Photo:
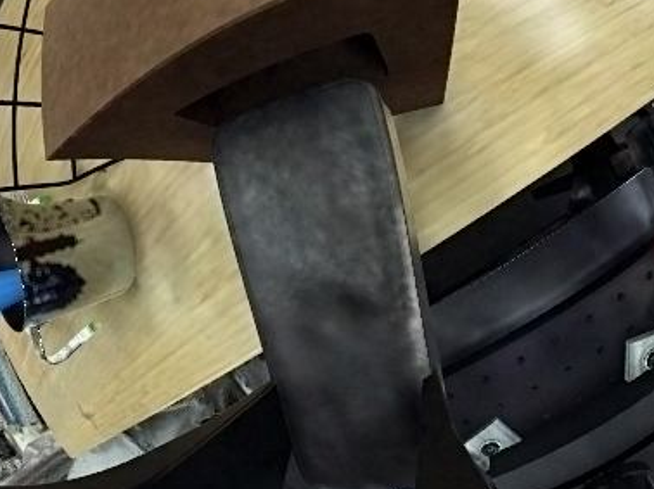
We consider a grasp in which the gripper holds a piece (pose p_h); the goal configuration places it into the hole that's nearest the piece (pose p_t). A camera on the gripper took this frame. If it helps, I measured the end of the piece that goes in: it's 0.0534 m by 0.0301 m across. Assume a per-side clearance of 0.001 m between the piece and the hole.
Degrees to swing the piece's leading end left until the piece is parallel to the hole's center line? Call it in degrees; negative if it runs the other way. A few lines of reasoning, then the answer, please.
Leading end at (297, 108)
50 mm back along its center line: (333, 265)
If it were straight, that would be at (337, 263)
The difference has a component of 4.4 px left
At about 3.3 px/mm, that's 4.4 / 3.3 = 1.3 mm
Its rear end leans asin(1.3 / 50) = 1° that way, so its leading end points right
Answer: 1

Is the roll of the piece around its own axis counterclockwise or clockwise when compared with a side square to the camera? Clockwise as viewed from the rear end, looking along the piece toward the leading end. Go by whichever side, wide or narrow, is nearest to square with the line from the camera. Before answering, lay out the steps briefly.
Across its leading end, its midline runs from (236, 132) to (367, 86)
Square to the camera, that would run from (227, 126) to (368, 94)
So it's rolled about 18° counterclockwise
Answer: Counterclockwise

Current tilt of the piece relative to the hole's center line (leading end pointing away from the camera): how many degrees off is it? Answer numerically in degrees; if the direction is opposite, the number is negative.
3

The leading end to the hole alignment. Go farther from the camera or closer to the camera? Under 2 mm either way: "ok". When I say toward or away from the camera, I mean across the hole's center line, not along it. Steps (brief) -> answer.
Leading end at (297, 108), hole at (282, 88)
Gap along the axis ≈ 1.6 mm
Pushed straight in, it lands at (296, 103)
Its miss has a component of 17.8 px farther from the camera
Scale that way ≈ 1.18 px/mm
Offset = 17.8 / 1.18 = 15.1 mm
Answer: Closer

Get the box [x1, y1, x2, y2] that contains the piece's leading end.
[226, 72, 374, 138]

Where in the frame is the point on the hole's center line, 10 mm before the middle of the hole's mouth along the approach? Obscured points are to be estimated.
(290, 121)

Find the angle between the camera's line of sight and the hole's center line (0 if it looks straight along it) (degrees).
67
